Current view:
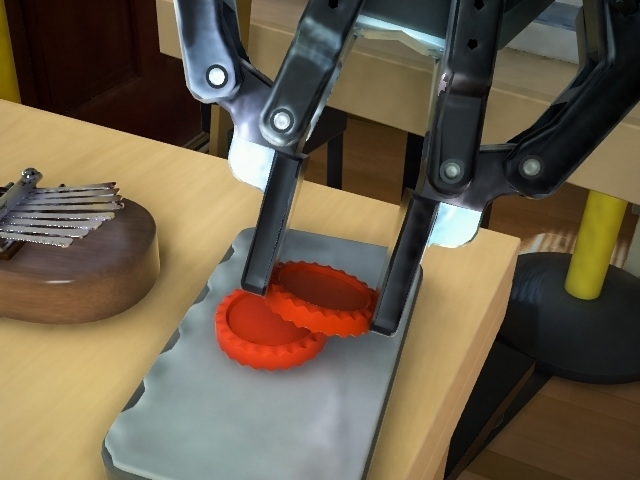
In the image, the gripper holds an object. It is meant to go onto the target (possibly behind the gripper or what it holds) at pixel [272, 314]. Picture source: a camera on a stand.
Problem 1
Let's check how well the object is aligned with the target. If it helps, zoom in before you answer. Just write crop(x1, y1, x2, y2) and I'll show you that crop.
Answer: crop(170, 140, 510, 480)
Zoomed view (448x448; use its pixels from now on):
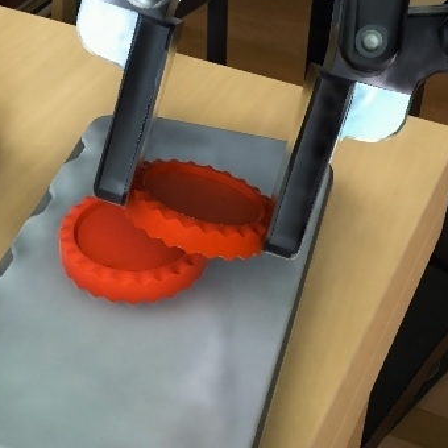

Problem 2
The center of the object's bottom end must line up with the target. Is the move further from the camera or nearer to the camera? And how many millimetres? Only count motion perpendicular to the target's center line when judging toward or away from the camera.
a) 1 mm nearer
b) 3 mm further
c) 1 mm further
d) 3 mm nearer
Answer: b

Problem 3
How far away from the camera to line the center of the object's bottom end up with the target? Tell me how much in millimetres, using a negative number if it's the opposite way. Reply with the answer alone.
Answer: 3
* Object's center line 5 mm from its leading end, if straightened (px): (196, 201)
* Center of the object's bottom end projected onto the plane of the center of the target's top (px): (195, 240)
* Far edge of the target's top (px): (137, 183)

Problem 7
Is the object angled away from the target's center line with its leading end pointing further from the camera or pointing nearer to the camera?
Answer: Nearer
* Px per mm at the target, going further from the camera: 3.0
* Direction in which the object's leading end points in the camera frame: [-0.27, 0.90, 0.35]
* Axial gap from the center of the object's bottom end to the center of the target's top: 5 mm
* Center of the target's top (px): (135, 229)
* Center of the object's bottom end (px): (195, 220)
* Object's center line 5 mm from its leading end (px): (202, 199)

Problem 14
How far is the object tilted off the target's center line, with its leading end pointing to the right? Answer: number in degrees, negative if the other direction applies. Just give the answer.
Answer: -14.0

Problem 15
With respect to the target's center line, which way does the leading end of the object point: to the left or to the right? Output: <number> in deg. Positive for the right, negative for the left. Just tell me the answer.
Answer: -14.0
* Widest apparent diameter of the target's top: 151 px
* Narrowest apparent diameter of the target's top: 96 px
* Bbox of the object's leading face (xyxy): [120, 183, 269, 261]
